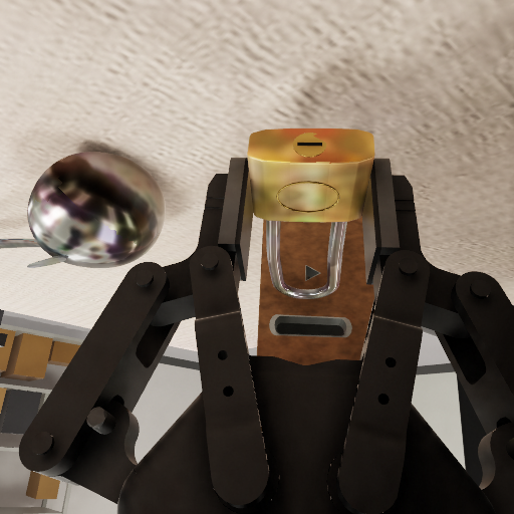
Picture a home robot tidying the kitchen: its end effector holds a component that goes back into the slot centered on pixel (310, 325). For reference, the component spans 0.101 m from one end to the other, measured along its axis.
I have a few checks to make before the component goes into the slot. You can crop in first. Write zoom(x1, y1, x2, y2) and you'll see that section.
zoom(160, 130, 390, 360)
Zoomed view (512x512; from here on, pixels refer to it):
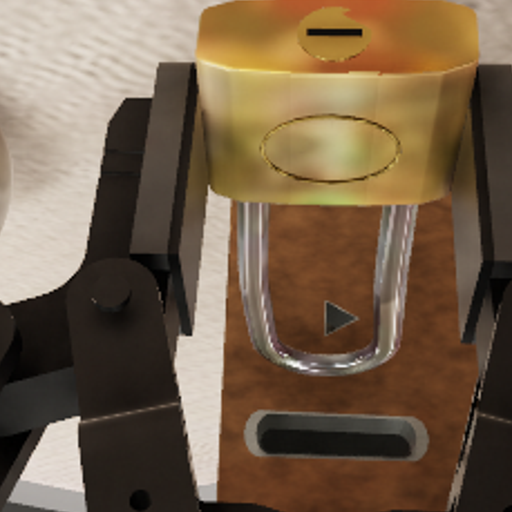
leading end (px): (325, 371)
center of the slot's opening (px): (335, 435)
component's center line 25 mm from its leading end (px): (327, 312)
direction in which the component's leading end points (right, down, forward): [0.07, 0.54, 0.84]
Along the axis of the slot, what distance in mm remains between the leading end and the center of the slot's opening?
Hard to tell when looking along the axis: probably 4 to 30 mm. A side view would settle it.
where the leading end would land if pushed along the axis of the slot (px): (324, 387)
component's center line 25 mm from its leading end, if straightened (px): (327, 332)
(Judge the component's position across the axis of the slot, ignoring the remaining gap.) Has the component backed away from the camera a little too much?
Yes
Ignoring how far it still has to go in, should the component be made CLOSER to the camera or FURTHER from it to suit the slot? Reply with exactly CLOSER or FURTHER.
CLOSER
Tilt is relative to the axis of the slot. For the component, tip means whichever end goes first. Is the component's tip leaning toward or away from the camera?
It's leaning toward the camera.
